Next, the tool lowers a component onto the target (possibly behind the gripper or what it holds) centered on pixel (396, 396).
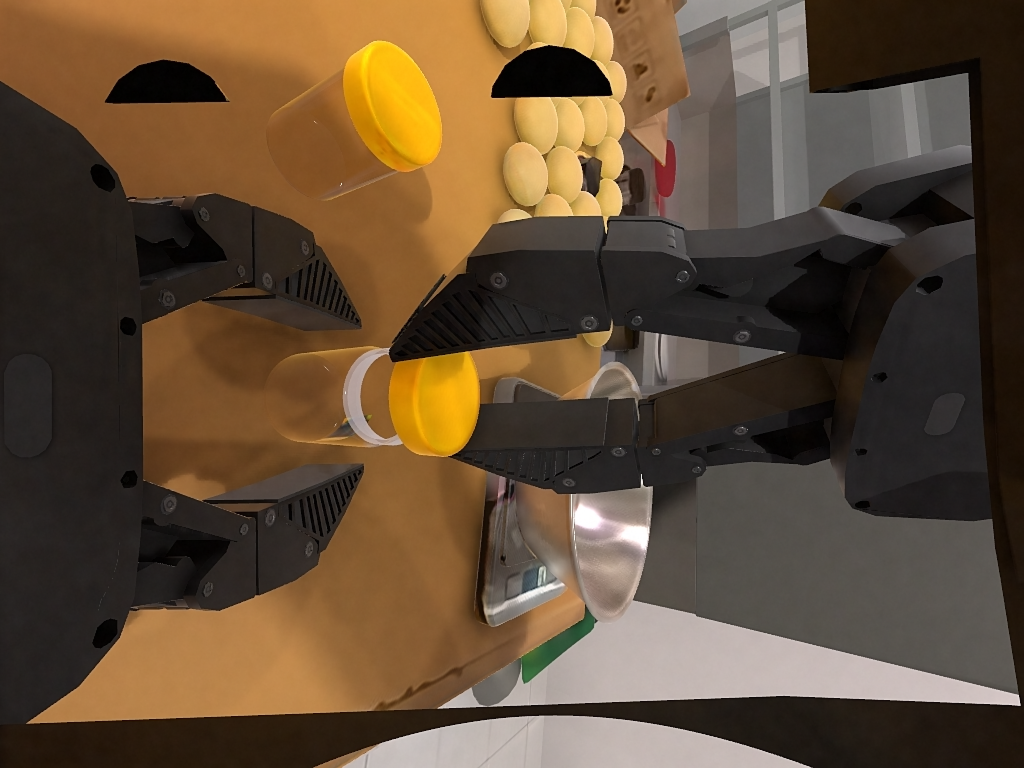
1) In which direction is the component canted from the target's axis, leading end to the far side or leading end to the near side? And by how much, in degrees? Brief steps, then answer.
If it were straight, the component would be seen about 47° from end-on
It's seen about 53° from end-on
Its rear end leans 53 - 47 = 6° to the far side, so its leading end points to the near side
=> 6° to the near side
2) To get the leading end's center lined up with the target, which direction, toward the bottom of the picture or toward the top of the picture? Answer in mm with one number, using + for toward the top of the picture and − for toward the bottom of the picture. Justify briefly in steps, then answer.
Leading end at (426, 396), target at (396, 396)
Gap along the axis ≈ 14.0 mm
Pushed straight on, it lands at (400, 396)
Its miss has a component of 0.3 px toward the bottom of the picture
Scale that way ≈ 2.49 px/mm
Offset = 0.3 / 2.49 = 0.1 mm
=> 0.1
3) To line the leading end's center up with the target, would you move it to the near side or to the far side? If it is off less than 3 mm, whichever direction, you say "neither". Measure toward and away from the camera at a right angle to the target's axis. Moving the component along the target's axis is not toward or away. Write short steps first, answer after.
Leading end at (426, 396), target at (396, 396)
Gap along the axis ≈ 14.0 mm
Pushed straight on, it lands at (400, 396)
Its miss has a component of 4.3 px to the far side
Scale that way ≈ 1.88 px/mm
Offset = 4.3 / 1.88 = 2.3 mm
=> neither
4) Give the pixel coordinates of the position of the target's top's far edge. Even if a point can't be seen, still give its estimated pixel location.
(430, 395)
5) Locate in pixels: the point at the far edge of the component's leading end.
(458, 395)
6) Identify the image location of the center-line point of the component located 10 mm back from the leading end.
(448, 396)
